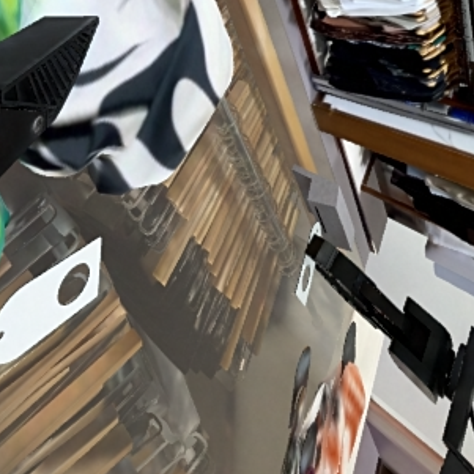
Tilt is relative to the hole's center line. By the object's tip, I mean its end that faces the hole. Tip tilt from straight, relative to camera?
9° toward the camera.
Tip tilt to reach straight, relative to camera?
9° away from the camera.
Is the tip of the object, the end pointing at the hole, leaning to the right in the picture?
Yes
